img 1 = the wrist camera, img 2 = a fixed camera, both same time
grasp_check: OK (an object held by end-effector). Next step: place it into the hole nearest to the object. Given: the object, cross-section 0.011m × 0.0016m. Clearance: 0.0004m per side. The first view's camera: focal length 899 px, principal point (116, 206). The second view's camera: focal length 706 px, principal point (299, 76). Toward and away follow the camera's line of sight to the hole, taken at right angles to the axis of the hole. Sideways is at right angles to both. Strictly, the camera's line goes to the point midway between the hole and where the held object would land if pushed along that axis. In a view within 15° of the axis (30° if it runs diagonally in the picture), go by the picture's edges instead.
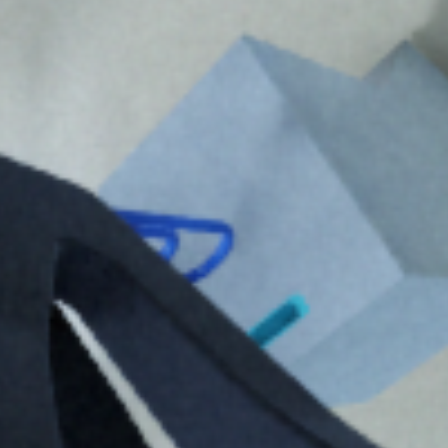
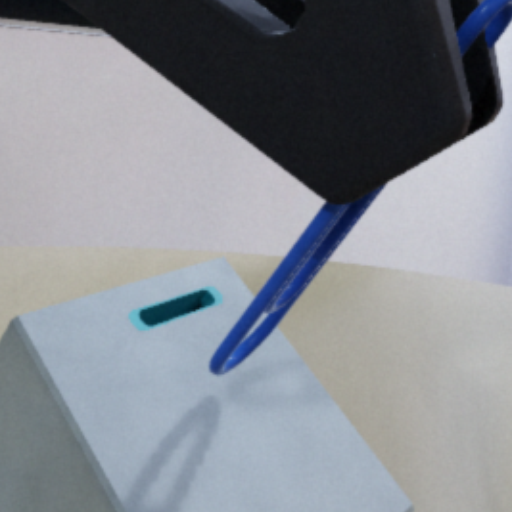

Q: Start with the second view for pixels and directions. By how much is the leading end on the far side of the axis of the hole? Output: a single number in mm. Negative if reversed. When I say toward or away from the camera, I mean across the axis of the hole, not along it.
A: -6
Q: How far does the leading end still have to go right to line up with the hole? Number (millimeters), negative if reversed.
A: -8
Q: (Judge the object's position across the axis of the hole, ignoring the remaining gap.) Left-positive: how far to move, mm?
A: 8 mm
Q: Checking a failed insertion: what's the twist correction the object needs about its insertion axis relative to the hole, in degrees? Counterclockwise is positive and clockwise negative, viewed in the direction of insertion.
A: -7.4°
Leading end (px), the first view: (222, 257)
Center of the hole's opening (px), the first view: (262, 334)
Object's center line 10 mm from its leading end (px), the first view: (169, 253)
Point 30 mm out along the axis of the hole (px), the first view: (84, 338)
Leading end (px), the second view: (225, 366)
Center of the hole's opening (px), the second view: (178, 307)
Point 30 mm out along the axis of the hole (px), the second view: (310, 117)
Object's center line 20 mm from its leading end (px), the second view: (322, 239)
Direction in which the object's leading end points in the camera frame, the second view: [-0.51, 0.78, 0.36]
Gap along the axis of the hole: 3 mm
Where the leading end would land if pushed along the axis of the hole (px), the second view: (214, 381)
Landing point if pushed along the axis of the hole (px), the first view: (234, 258)
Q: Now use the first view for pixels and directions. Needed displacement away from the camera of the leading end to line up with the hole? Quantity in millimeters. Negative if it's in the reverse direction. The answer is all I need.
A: -4
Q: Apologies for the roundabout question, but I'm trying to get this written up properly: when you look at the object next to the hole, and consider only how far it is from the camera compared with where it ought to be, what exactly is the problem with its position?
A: It's too far from the camera
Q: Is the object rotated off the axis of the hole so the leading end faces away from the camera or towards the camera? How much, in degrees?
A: 0.0°
